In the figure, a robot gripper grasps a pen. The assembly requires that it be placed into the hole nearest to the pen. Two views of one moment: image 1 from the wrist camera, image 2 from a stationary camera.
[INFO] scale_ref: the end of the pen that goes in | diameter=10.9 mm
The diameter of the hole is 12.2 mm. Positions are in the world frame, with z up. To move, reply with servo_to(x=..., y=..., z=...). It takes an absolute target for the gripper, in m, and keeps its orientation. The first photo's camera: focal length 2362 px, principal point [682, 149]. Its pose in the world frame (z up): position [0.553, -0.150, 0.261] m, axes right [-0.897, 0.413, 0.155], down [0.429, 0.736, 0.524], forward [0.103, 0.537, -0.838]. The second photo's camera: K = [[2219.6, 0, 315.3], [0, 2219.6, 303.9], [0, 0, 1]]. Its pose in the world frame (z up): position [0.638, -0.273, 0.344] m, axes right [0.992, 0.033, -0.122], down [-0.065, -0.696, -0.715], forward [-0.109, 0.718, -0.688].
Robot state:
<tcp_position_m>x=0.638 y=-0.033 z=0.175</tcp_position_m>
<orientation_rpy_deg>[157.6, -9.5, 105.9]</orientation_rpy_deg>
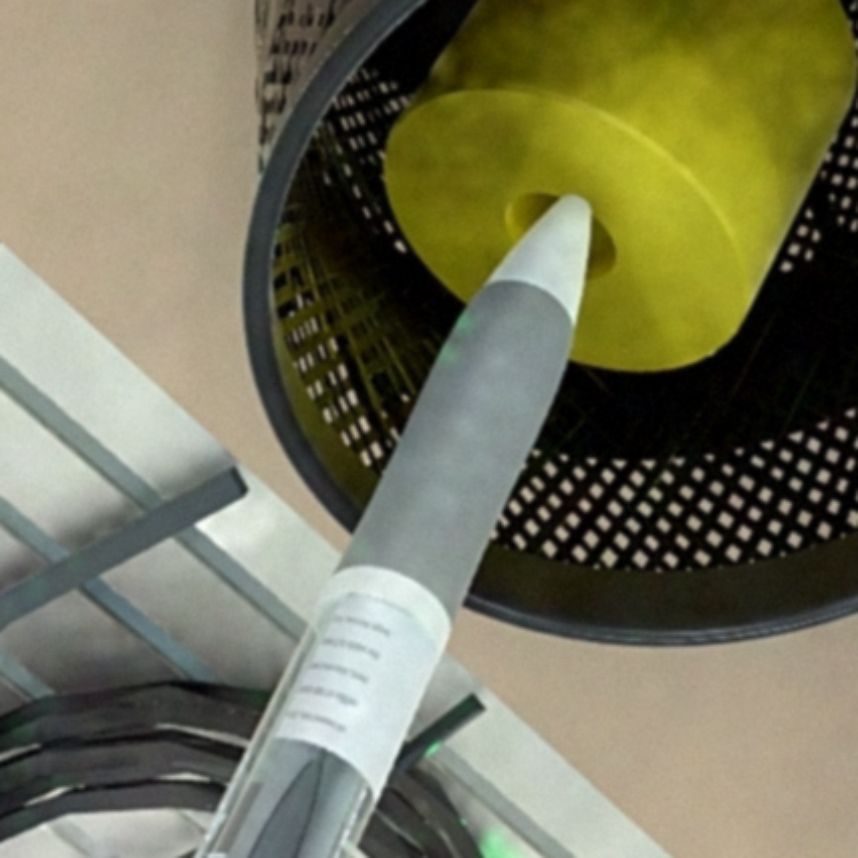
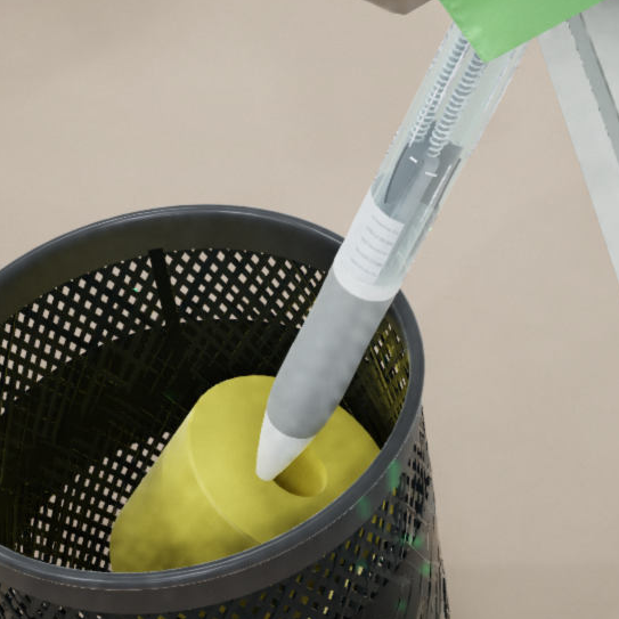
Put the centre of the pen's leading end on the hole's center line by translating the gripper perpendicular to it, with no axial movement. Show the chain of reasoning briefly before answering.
Now at x=0.638 y=-0.033 z=0.175
Move by x=0.006 y=0.006 z=-0.004
x: 0.638 + 0.006 = 0.644
y: -0.033 + 0.006 = -0.027
z: 0.175 - 0.004 = 0.171
Answer: servo_to(x=0.644, y=-0.027, z=0.171)
